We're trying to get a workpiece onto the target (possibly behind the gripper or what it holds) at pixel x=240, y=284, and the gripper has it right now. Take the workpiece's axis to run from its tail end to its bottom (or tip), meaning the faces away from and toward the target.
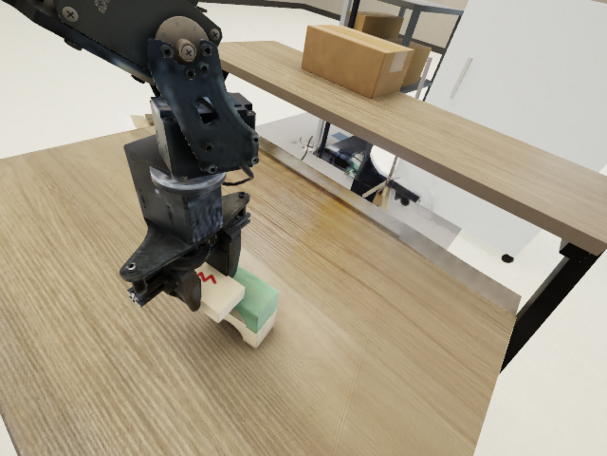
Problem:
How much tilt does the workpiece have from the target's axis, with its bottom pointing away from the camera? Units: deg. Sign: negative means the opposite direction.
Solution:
+1.5
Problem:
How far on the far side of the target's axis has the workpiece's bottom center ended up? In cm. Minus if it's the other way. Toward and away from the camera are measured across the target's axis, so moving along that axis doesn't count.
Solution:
-0.40
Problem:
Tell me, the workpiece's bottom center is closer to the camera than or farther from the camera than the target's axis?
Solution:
Closer
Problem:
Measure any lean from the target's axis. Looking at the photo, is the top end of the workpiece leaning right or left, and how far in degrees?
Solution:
Right, 2.1°
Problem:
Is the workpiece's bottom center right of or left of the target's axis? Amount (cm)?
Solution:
Left, 2.98 cm
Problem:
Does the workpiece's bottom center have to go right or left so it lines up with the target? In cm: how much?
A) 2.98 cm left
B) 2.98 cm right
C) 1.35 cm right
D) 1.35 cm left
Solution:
B
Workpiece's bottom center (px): [203, 289]
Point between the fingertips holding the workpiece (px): [204, 287]
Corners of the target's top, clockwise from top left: [200, 277], [225, 256], [280, 290], [257, 316]
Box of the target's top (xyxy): [200, 256, 280, 316]
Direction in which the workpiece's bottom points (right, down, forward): [-0.21, 0.71, 0.67]
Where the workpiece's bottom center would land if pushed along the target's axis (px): [203, 291]
